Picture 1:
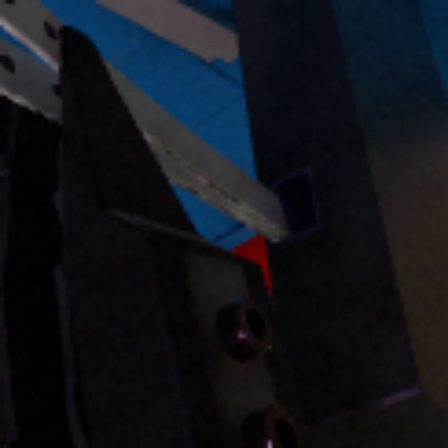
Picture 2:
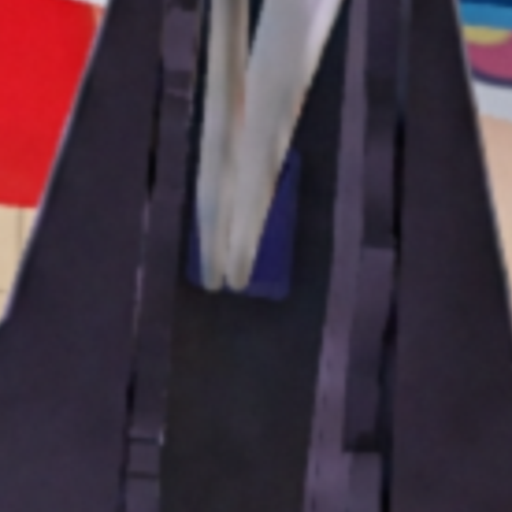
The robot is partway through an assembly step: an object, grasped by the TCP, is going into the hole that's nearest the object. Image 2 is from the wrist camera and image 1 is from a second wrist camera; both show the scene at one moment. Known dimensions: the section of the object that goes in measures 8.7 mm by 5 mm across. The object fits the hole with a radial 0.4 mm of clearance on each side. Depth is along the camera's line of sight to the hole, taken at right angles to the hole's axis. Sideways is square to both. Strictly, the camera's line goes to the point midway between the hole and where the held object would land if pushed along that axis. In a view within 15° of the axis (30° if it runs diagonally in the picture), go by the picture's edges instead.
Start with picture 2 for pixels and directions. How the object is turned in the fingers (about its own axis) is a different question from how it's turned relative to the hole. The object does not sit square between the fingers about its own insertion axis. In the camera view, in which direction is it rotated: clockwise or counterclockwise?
Counterclockwise
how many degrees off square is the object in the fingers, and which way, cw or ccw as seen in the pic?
7.8° ccw
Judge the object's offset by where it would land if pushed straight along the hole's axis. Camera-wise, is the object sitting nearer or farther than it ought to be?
nearer
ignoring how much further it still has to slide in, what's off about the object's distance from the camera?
it's too close
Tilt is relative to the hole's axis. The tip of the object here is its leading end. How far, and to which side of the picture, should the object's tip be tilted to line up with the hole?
6.4° to the left
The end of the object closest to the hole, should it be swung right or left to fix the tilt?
It should be swung left.
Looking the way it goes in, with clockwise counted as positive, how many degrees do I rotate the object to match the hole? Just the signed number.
+9.0
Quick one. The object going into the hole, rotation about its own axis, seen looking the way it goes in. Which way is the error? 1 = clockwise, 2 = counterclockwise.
2
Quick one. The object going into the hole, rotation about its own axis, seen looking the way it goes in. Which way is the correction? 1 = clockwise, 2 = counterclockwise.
1
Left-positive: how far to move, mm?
-1 mm
